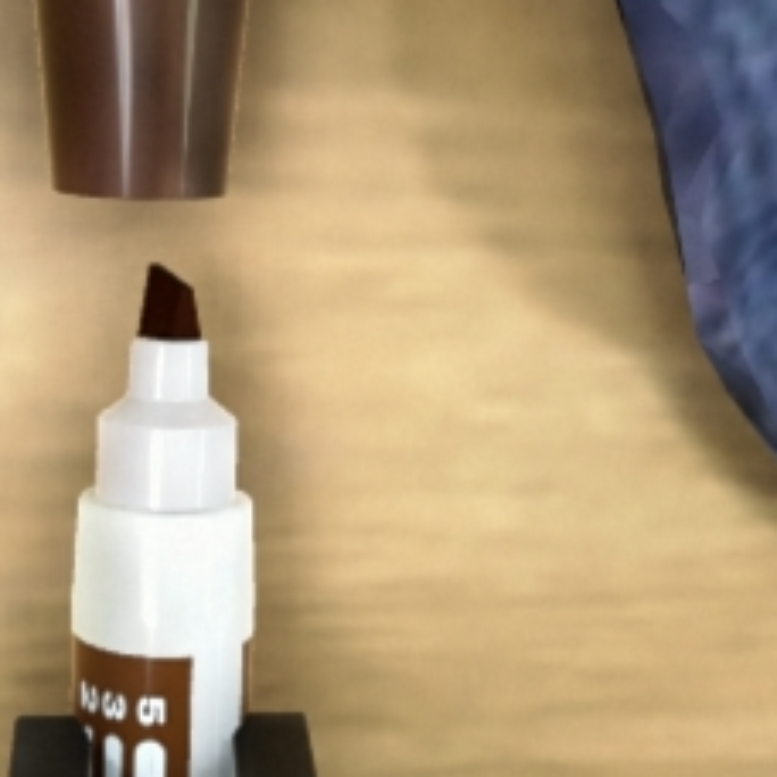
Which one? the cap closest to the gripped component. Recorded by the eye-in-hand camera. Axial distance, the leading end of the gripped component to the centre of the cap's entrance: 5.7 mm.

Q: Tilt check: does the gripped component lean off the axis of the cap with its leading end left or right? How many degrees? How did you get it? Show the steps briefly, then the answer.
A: Leading end at (167, 263)
30 mm back along its center line: (160, 592)
If it were straight, that would be at (161, 581)
The difference has a component of 1.9 px left
At about 10.56 px/mm, that's 1.9 / 10.56 = 0.2 mm
Its back end leans asin(0.2 / 30) = 0° that way
So: 0 degrees

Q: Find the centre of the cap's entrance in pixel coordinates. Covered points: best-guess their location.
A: (139, 193)

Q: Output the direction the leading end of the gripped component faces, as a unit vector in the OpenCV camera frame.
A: [0.03, -0.97, -0.25]

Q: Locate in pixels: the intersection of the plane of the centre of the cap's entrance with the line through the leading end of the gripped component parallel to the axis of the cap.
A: (168, 196)
